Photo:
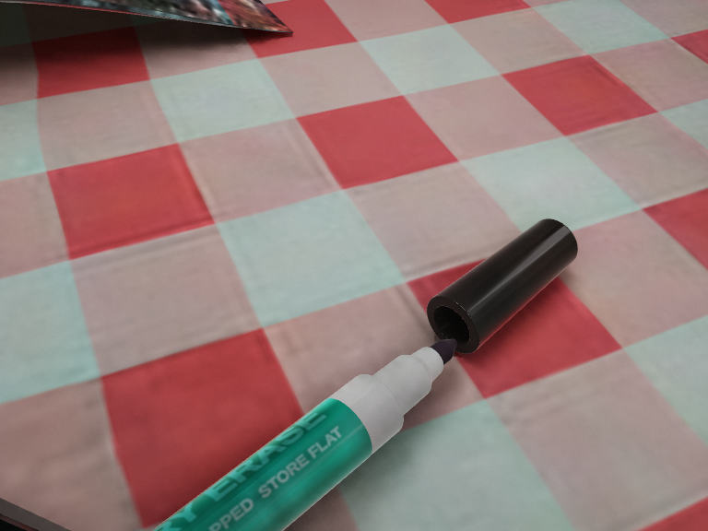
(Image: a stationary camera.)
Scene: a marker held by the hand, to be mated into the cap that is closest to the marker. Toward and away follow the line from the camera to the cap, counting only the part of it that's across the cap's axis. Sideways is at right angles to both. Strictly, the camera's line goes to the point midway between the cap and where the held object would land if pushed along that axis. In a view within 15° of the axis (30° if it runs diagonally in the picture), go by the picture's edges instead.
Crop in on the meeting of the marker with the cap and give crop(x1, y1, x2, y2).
crop(360, 300, 520, 460)
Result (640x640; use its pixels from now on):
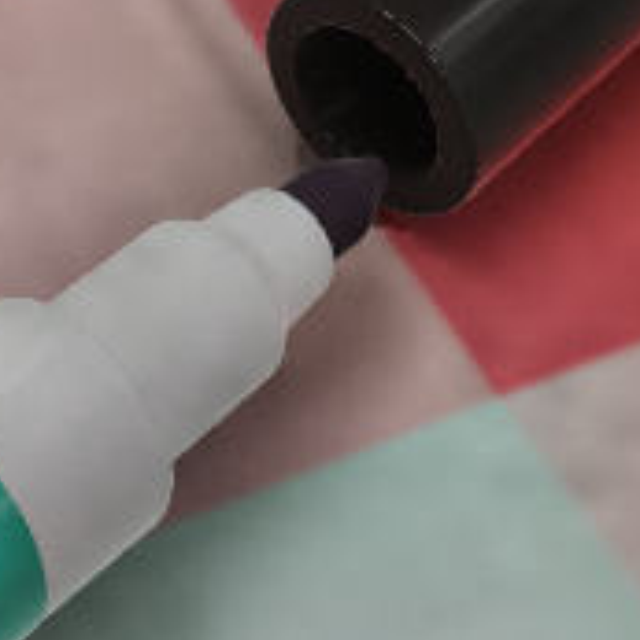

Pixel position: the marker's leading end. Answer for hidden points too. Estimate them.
(379, 166)

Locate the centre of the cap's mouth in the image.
(365, 105)

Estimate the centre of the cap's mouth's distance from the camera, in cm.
18.3 cm

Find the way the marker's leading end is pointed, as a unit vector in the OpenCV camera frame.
[0.70, -0.44, 0.56]

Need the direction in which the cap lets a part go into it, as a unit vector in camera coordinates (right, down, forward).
[0.71, -0.48, 0.51]

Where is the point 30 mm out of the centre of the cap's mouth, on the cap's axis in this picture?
(13, 388)

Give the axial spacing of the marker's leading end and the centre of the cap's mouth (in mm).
4

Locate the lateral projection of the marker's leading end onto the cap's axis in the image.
(319, 141)

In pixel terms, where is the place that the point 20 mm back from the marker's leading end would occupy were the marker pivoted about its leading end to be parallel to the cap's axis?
(145, 359)

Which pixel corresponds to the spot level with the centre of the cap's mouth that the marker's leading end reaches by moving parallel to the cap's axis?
(424, 129)

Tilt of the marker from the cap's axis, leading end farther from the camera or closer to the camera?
farther

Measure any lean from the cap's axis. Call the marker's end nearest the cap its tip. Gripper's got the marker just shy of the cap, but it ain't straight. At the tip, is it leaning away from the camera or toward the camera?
Away

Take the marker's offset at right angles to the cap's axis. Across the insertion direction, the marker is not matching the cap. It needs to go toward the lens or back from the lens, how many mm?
Back from the lens, 3 mm.

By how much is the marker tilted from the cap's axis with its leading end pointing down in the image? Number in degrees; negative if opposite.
1

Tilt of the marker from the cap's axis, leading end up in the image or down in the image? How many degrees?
1° down
